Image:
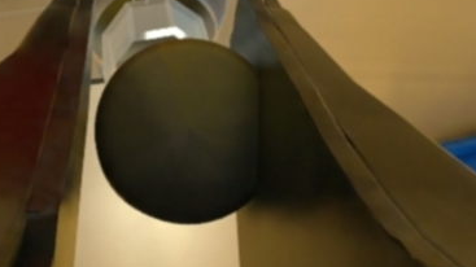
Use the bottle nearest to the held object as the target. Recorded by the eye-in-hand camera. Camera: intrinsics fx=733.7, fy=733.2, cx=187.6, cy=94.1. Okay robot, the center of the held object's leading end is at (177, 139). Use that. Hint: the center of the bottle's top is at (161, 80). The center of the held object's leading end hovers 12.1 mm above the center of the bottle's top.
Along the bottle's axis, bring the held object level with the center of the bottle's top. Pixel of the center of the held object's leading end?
(171, 104)
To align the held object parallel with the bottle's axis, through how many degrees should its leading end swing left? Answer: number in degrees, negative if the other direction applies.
-5.9
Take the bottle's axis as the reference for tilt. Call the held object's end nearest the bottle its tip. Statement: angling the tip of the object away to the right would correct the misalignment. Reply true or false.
true
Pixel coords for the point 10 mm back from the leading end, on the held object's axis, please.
(183, 134)
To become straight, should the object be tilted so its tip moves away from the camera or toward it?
It should be tilted so its tip moves toward the camera.
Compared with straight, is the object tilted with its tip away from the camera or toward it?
It's tilted with its tip away from the camera.
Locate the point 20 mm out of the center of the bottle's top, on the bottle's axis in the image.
(170, 139)
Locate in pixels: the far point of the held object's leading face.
(196, 218)
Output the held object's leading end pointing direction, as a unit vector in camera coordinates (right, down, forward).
[-0.11, 0.14, 0.98]
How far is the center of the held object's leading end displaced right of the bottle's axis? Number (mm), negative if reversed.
1.1
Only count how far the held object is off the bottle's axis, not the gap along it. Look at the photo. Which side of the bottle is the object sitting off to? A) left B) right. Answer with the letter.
B
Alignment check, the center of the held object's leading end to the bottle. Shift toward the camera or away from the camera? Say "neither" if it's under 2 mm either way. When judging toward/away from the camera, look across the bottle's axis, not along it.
Toward
